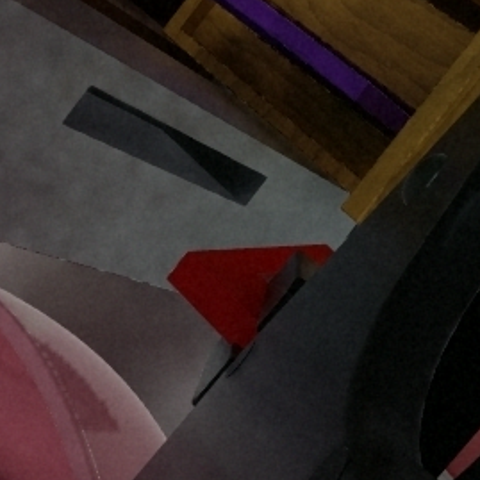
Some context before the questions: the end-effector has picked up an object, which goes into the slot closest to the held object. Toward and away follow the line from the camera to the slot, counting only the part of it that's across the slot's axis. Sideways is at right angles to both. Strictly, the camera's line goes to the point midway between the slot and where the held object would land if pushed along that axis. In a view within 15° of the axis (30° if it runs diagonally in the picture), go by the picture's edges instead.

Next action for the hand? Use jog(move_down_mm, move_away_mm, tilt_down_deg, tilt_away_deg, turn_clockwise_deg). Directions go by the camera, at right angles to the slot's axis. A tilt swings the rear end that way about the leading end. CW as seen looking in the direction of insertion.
jog(-3.2, -2.7, 0, -13, 7)

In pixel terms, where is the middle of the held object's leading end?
[256, 258]

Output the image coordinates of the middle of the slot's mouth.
[178, 154]

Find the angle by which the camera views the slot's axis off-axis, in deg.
52

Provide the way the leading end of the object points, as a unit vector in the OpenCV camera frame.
[-0.71, -0.62, 0.32]

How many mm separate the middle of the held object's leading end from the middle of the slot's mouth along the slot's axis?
22.4 mm

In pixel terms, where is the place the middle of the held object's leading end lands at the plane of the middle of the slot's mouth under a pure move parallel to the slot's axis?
[171, 175]

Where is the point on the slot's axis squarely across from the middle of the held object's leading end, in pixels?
[265, 236]
